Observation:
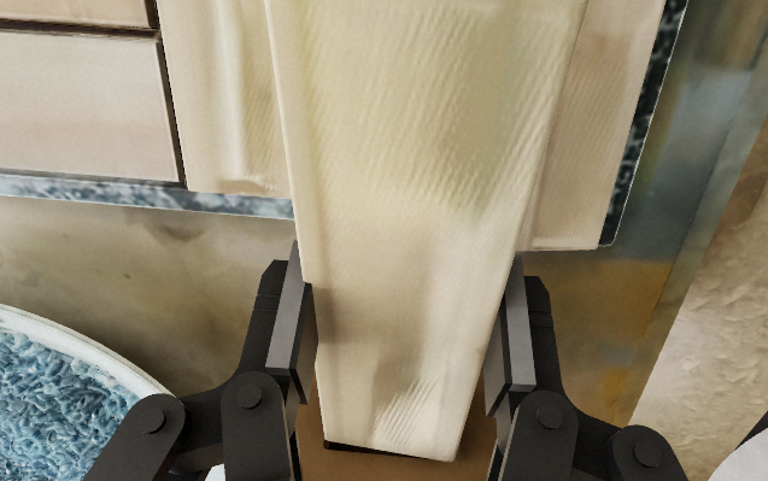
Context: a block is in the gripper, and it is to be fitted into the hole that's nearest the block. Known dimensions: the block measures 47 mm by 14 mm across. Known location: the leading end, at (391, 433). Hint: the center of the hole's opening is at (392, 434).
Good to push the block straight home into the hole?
No. Twist the block 5° counterclockwise, as seen from its tail end. Then push it straight in.
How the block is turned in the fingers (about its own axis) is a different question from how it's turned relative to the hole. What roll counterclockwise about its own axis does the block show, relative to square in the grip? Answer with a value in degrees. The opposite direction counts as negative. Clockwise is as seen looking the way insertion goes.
-6
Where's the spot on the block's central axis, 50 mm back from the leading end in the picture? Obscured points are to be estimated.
(397, 352)
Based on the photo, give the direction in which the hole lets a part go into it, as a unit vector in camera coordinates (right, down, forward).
[-0.04, 0.69, 0.73]
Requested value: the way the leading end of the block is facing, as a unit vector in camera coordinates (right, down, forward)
[-0.03, 0.69, 0.73]
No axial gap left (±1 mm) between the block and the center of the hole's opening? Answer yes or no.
Yes
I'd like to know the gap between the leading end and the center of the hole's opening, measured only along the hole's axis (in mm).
0 mm
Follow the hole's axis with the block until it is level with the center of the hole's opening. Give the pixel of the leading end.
(391, 434)
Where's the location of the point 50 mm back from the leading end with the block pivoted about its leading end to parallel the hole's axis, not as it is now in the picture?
(397, 352)
